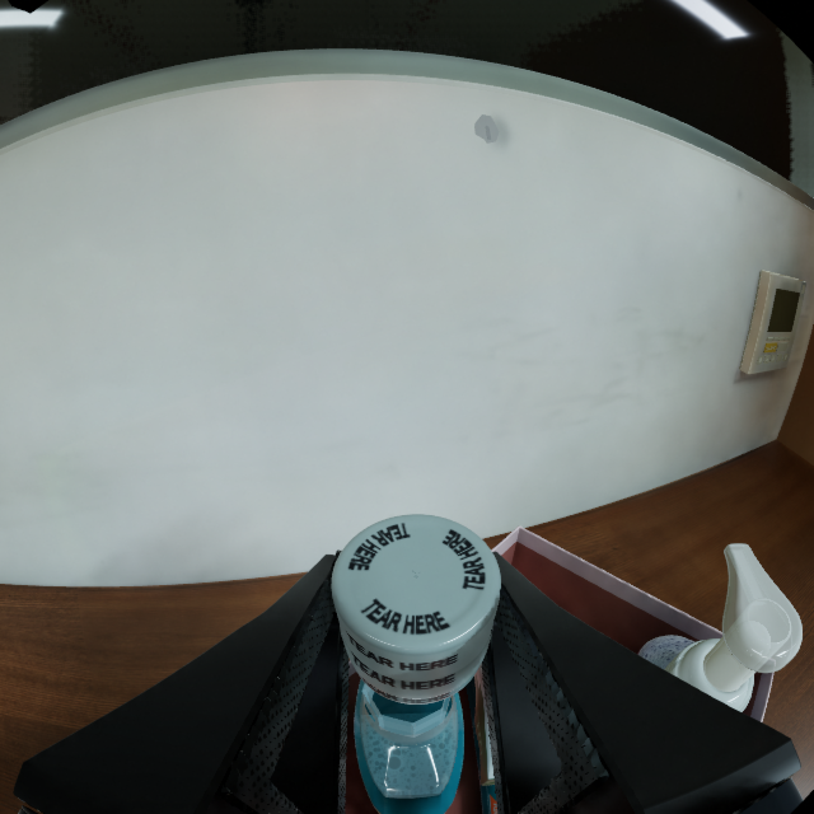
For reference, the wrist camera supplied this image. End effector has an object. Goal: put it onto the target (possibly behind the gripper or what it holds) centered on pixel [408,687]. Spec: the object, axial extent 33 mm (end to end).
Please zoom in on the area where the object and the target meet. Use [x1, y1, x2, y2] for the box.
[260, 460, 570, 770]
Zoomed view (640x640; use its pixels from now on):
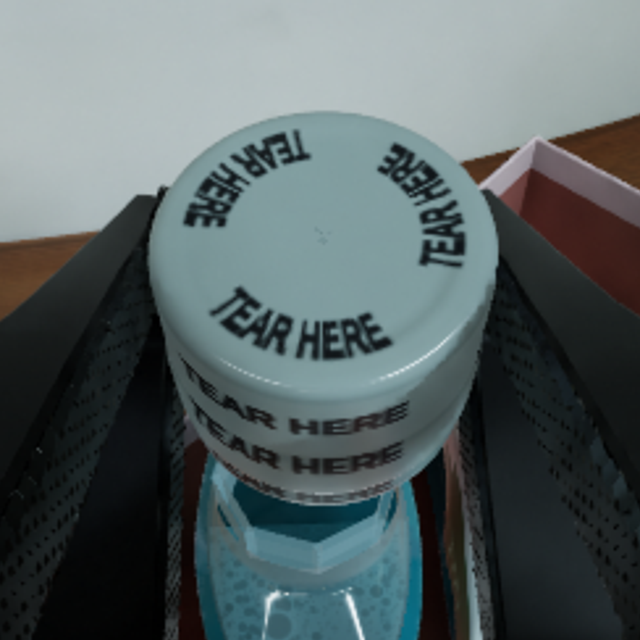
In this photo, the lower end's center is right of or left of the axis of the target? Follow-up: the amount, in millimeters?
2 mm right
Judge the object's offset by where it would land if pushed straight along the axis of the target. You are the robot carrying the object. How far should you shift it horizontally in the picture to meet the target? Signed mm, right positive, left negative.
-2 mm
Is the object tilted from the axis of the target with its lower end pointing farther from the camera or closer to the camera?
Farther
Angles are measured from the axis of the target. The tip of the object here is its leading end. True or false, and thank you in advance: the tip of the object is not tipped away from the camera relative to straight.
False
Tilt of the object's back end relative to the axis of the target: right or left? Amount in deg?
1° left
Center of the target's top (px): [306, 469]
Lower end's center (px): [324, 382]
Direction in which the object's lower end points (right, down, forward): [0.02, 0.84, 0.55]
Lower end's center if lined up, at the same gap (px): [305, 381]
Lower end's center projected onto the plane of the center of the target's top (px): [322, 470]
